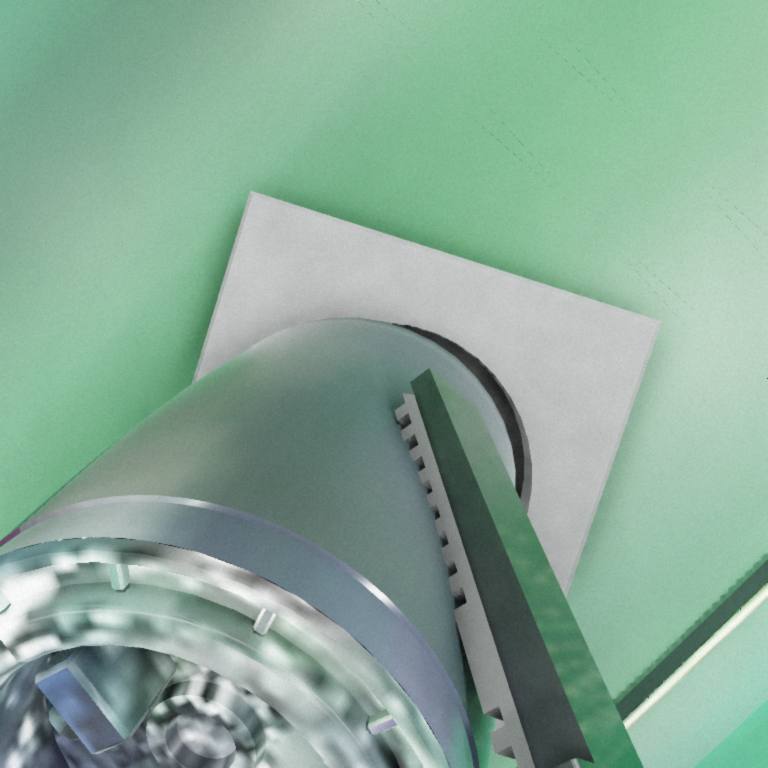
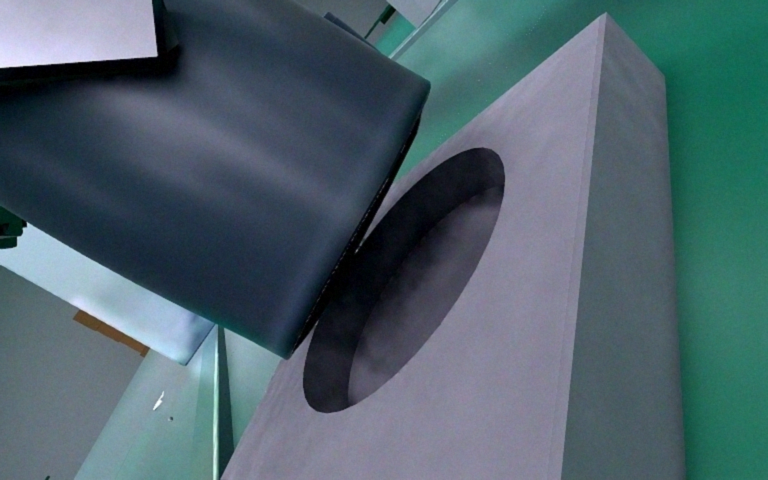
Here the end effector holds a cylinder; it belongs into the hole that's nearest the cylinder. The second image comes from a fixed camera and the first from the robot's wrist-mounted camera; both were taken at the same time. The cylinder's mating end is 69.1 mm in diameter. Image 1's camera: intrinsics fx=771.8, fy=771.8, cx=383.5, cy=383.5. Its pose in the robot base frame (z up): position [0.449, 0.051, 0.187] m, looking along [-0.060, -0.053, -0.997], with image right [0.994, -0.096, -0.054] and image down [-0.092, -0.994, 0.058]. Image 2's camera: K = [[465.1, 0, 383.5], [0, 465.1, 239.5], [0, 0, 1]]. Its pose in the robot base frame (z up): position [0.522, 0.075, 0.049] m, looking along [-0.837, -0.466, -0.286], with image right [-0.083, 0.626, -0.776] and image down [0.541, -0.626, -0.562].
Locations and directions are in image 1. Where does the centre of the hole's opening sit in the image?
(377, 475)

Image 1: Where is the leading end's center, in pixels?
(354, 470)

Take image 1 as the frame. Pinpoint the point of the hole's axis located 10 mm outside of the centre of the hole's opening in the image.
(374, 483)

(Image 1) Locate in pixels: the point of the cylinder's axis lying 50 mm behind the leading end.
(280, 601)

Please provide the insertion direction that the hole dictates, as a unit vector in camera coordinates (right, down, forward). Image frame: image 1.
[0.05, -0.06, 1.00]

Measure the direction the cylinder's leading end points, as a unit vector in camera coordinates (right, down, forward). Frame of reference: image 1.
[0.19, -0.30, 0.93]

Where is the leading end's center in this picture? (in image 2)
(368, 227)

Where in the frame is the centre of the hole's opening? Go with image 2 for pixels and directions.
(391, 268)

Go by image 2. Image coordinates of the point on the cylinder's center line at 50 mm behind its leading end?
(177, 122)

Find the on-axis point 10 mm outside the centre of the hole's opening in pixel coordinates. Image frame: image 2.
(357, 244)

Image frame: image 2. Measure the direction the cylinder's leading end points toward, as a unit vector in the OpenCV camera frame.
[0.88, 0.48, 0.03]

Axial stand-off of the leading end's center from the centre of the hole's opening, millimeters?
9.7 mm

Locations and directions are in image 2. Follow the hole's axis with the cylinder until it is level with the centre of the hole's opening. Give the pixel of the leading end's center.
(400, 250)

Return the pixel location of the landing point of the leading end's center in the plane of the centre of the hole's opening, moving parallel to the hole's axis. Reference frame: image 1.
(358, 463)

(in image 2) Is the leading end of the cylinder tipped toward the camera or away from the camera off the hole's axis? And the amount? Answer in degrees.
Toward, 15 degrees

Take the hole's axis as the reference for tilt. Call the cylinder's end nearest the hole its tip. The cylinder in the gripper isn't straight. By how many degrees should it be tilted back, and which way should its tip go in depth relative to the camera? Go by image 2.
15°, tip away from the camera

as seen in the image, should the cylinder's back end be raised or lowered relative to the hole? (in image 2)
it should be raised.

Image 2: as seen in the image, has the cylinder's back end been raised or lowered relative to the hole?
it's been lowered.

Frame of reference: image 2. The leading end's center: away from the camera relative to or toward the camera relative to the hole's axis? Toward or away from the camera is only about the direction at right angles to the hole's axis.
Away

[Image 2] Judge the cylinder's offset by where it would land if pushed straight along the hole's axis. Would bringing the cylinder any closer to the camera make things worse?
No
